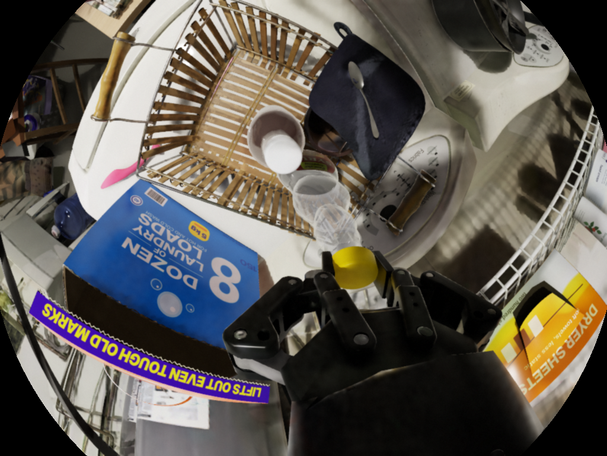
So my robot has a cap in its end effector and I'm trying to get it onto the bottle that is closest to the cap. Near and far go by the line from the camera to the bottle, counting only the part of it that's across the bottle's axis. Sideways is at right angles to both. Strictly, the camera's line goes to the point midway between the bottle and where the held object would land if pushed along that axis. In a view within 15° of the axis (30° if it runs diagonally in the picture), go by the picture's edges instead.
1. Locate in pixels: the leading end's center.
[352, 261]

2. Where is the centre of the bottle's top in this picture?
[345, 255]

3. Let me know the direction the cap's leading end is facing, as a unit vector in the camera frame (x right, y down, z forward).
[0.01, -0.66, 0.75]

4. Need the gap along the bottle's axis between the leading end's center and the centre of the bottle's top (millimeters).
9.1

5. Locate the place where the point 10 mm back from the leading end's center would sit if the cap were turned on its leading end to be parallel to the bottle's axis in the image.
[356, 270]

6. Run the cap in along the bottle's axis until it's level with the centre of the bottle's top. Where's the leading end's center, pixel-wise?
[348, 253]

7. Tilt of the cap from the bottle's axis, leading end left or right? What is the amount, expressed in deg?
13° right

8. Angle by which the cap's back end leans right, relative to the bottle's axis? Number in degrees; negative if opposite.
-13
